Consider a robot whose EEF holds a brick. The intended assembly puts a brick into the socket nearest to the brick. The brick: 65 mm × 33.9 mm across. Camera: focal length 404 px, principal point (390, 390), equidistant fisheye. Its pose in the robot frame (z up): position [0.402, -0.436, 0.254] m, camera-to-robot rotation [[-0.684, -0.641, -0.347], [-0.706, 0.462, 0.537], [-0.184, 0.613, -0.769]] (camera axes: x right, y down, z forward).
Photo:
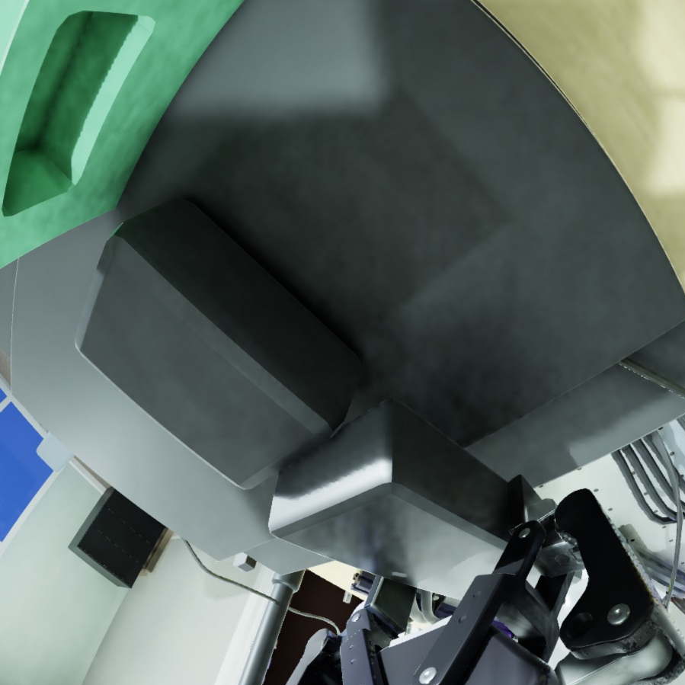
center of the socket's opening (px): (68, 116)
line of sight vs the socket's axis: 51 degrees
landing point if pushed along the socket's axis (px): (38, 208)

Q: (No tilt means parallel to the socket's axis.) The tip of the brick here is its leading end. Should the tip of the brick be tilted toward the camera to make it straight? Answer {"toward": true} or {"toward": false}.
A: {"toward": false}

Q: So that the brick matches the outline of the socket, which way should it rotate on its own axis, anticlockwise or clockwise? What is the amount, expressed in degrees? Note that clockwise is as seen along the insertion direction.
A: anticlockwise, 1 degree

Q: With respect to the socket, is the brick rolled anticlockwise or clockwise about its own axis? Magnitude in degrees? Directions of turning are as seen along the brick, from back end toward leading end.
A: clockwise, 1 degree

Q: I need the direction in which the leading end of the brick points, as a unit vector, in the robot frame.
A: [0.98, -0.04, 0.21]

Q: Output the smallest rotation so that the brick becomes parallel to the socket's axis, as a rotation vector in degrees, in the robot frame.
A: [0, 12, 3]

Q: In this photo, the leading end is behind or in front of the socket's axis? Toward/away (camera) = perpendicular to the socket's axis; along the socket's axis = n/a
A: behind
